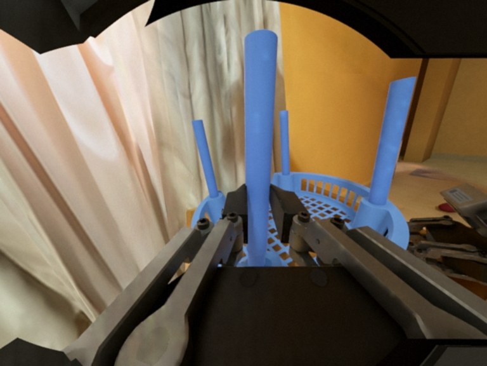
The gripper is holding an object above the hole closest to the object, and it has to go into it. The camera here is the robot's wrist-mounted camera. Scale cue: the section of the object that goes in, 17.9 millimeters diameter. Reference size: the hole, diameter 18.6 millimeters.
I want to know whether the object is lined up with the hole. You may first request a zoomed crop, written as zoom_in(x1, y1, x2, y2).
zoom_in(210, 200, 310, 300)
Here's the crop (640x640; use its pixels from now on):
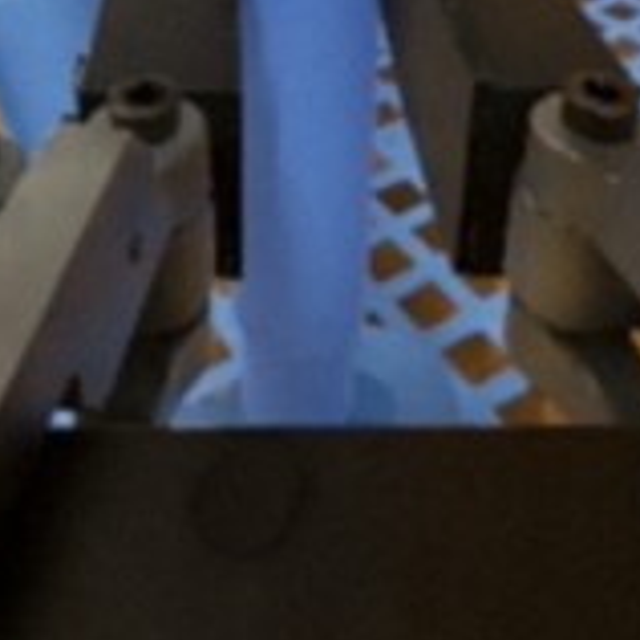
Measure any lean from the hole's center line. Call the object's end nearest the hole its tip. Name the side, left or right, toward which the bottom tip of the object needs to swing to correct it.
right
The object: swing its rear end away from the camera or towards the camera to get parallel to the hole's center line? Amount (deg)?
1 degree towards
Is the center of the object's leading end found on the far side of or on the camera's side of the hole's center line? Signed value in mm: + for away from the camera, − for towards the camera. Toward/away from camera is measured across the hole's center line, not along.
0.7
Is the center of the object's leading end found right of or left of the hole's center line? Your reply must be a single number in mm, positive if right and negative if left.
-7.2
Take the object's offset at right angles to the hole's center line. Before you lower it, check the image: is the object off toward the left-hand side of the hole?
Yes
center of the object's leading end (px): [295, 401]
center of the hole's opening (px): [341, 415]
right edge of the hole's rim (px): [398, 408]
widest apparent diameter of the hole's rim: 114 px
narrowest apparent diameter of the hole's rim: 101 px
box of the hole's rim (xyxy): [285, 367, 398, 469]
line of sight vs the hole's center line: 39 degrees
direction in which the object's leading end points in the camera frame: [0.01, 0.94, 0.33]
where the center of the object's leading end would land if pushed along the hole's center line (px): [297, 416]
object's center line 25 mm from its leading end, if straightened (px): [278, 282]
